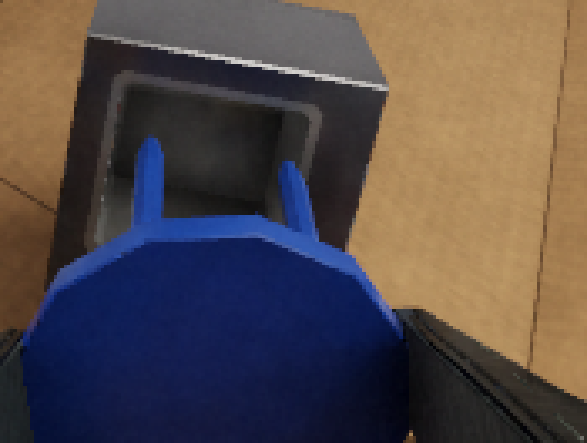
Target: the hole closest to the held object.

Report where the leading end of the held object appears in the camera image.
(205, 210)

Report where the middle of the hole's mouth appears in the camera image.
(200, 181)

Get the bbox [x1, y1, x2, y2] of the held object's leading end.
[117, 132, 296, 284]

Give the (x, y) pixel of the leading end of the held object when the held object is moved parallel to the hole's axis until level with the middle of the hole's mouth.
(205, 205)

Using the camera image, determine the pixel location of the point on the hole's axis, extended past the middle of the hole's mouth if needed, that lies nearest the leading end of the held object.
(200, 186)

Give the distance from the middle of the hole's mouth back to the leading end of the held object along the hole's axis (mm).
1 mm

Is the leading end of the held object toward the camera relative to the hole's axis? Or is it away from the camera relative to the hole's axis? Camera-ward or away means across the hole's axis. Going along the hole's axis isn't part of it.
away

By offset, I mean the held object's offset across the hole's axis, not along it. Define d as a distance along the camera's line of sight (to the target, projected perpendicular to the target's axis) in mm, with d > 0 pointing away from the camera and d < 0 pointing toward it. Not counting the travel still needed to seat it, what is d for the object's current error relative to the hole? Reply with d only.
5

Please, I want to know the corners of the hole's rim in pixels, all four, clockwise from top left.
(123, 80), (312, 114), (273, 278), (93, 246)

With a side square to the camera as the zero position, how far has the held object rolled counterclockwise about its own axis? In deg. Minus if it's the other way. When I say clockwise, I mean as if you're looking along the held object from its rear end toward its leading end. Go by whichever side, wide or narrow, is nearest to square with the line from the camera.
-14

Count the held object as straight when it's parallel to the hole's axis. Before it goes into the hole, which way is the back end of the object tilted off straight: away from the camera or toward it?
The back end is tilted 4° away from the camera.

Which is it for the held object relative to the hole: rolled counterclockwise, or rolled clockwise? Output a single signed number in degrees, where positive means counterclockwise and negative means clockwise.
-1

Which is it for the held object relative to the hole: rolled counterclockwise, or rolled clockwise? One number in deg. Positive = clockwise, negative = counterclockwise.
1

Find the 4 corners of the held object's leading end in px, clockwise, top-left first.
(144, 132), (296, 159), (262, 284), (117, 260)

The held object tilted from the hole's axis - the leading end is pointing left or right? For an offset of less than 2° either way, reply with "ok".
ok
